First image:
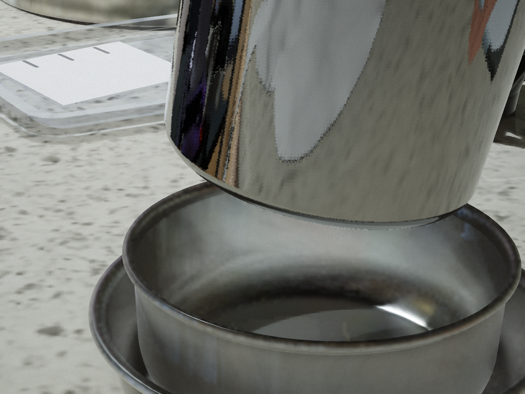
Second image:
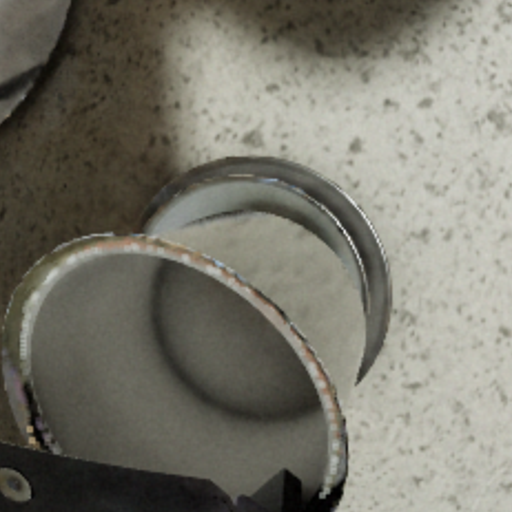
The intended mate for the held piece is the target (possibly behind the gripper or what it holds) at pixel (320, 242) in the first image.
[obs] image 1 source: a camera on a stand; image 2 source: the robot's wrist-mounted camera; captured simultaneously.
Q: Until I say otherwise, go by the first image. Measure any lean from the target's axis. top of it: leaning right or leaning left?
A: right
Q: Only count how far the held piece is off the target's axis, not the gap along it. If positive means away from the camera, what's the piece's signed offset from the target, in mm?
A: +10.8 mm
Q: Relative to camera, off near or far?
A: Far
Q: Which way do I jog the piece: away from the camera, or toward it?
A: toward
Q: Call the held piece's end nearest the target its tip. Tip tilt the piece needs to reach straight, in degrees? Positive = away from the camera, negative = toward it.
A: -3.8°
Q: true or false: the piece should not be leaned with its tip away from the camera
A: true
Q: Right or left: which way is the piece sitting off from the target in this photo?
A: left
